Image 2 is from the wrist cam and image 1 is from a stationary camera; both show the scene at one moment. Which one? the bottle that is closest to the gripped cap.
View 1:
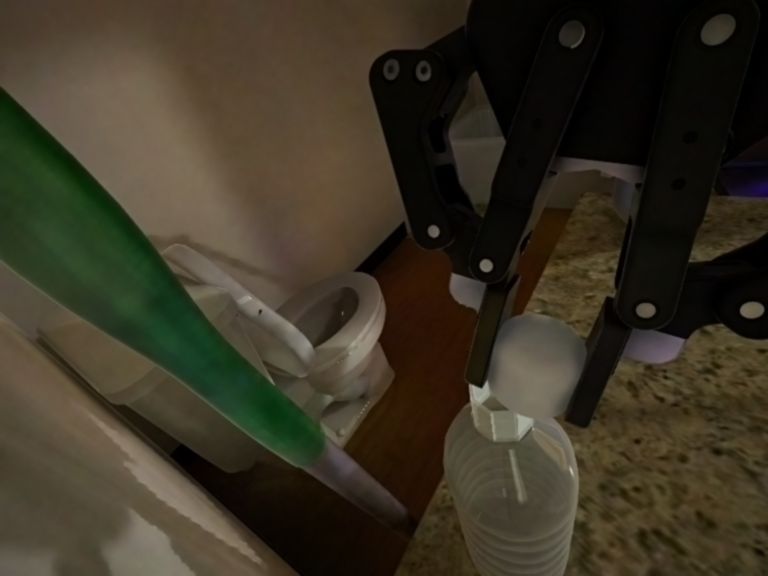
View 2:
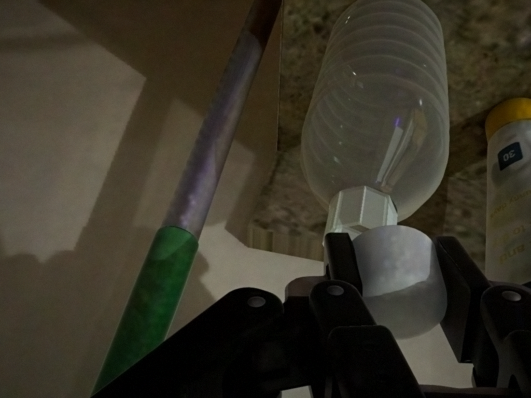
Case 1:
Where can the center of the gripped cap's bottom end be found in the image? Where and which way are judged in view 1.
(528, 381)
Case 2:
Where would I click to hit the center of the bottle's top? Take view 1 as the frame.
(499, 388)
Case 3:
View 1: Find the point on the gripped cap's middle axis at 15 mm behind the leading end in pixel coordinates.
(537, 354)
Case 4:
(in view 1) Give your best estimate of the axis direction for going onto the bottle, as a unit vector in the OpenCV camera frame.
[0.25, 0.77, 0.59]
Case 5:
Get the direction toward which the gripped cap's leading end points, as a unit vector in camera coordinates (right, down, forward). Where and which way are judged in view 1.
[0.07, 0.75, 0.65]
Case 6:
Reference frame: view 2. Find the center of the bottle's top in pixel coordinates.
(357, 247)
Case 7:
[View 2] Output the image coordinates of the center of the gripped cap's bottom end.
(389, 258)
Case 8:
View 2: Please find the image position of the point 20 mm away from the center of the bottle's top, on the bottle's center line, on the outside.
(351, 295)
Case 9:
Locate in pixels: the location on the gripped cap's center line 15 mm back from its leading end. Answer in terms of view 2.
(396, 295)
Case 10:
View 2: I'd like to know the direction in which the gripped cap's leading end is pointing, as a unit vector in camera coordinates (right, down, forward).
[0.05, -0.62, 0.78]
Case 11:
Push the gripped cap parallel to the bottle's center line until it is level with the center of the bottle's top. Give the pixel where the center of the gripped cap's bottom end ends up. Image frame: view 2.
(390, 247)
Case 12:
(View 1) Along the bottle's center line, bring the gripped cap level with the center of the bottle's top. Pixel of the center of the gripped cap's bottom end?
(529, 390)
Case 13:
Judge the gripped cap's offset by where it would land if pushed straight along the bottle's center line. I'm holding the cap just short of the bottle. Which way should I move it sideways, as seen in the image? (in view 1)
Left.
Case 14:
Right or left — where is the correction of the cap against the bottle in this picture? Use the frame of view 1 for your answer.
Left
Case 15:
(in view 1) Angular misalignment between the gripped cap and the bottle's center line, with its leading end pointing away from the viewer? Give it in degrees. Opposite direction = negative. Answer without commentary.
1
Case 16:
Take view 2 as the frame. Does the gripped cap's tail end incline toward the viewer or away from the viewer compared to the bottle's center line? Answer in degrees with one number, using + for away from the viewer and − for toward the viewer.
-2
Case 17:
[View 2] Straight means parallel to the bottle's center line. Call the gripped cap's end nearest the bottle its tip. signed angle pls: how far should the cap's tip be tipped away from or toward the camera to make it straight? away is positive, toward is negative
-2°
